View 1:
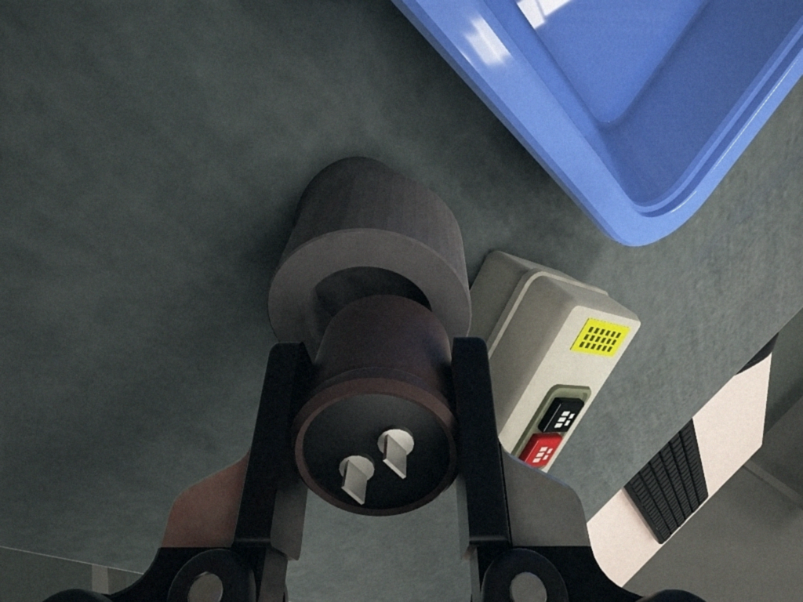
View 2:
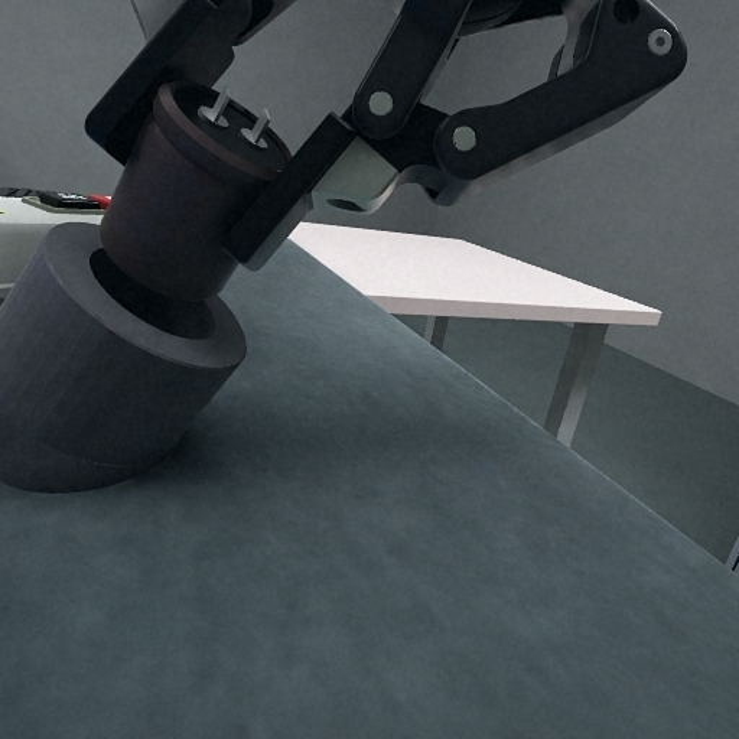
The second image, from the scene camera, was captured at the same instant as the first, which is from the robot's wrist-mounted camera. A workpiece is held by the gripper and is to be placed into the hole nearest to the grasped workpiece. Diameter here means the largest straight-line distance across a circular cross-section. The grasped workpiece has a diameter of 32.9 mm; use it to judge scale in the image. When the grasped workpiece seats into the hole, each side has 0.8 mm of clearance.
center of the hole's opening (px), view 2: [157, 293]
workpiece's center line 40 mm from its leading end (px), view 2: [237, 122]
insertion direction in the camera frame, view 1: [0.03, -0.61, 0.79]
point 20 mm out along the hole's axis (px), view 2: [200, 232]
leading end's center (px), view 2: [165, 256]

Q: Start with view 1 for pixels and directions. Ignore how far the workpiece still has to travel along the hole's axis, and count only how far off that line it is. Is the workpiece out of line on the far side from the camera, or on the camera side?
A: On the far side from the camera, 3.2 mm.

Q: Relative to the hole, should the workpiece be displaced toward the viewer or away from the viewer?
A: Toward the viewer

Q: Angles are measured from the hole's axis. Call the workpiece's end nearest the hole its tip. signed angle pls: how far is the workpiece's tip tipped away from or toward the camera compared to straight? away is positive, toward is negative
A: +13°
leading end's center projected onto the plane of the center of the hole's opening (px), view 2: [150, 278]
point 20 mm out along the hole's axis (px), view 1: [361, 374]
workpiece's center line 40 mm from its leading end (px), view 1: [375, 461]
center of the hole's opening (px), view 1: [368, 320]
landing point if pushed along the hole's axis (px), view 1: [387, 331]
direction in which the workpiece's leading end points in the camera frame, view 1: [0.02, -0.41, 0.91]
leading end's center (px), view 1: [386, 350]

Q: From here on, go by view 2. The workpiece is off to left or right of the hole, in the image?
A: Left

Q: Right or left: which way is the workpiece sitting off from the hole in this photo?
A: left

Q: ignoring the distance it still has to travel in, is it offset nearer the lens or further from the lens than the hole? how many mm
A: further from the lens, 5.2 mm

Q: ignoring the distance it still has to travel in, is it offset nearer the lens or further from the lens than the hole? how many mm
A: further from the lens, 5.2 mm
